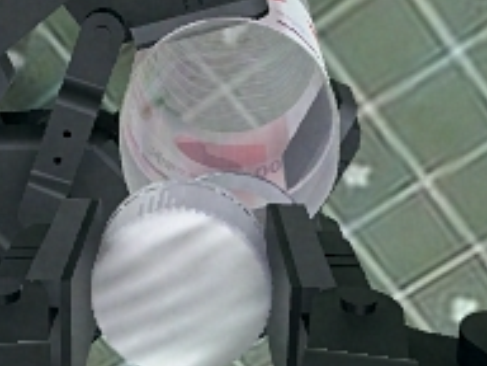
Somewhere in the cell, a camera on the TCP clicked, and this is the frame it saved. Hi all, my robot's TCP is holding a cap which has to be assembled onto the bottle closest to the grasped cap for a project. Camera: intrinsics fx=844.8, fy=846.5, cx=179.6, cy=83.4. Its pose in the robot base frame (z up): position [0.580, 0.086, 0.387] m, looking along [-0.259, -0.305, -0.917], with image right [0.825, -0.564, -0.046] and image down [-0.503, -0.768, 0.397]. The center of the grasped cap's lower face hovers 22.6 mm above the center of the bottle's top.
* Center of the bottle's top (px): (229, 241)
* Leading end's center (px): (183, 258)
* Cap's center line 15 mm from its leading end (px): (181, 294)
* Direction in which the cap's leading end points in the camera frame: [0.03, -0.20, 0.98]
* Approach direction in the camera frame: [0.05, -0.40, 0.92]
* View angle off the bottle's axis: 34°
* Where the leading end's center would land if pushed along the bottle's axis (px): (187, 195)
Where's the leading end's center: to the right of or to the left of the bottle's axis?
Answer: Left
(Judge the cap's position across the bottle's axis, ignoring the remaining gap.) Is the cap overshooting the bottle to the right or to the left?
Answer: left
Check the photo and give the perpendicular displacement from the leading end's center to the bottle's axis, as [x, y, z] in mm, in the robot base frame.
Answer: [1.3, -14.4, 0.0]
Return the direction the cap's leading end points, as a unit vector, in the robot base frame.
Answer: [-0.13, -0.16, -0.98]
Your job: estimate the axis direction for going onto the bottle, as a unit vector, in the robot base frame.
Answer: [0.00, 0.00, -1.00]
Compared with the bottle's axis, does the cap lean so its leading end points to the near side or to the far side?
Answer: Far side
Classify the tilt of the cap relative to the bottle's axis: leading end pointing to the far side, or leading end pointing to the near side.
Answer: Far side
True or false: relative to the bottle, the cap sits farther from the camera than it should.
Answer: False
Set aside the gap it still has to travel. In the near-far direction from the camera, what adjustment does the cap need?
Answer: Move it farther from the camera.
